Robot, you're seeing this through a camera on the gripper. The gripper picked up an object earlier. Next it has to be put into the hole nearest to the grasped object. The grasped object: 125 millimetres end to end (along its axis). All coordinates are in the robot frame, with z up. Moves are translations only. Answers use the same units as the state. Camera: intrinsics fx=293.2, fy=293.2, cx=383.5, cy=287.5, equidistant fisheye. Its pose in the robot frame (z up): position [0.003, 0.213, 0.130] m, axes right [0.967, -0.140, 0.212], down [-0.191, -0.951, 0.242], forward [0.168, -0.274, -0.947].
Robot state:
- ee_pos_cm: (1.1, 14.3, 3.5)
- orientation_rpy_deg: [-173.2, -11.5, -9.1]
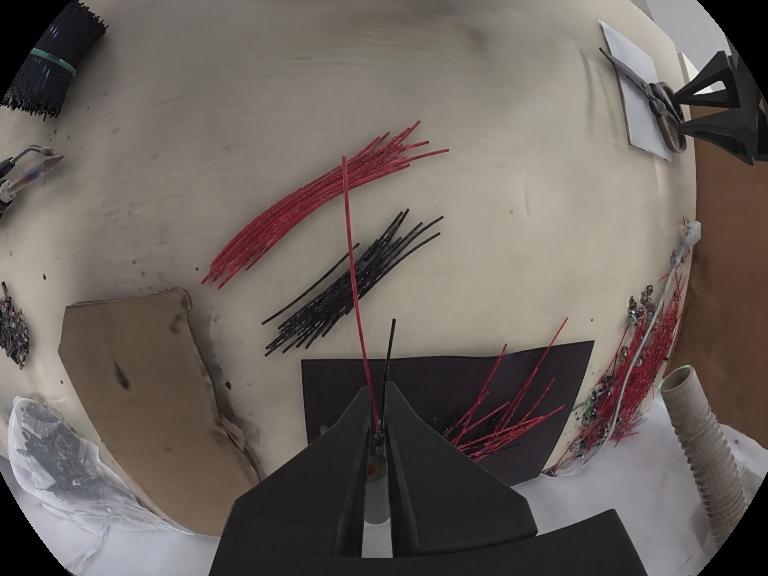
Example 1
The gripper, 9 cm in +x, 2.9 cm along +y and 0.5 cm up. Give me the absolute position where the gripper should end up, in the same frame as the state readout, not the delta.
(10.1, 17.2, 4.0)
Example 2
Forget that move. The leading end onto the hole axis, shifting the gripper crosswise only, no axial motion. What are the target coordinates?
(0.4, 14.4, 4.1)
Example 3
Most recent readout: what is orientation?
[-173.2, -11.5, -9.1]
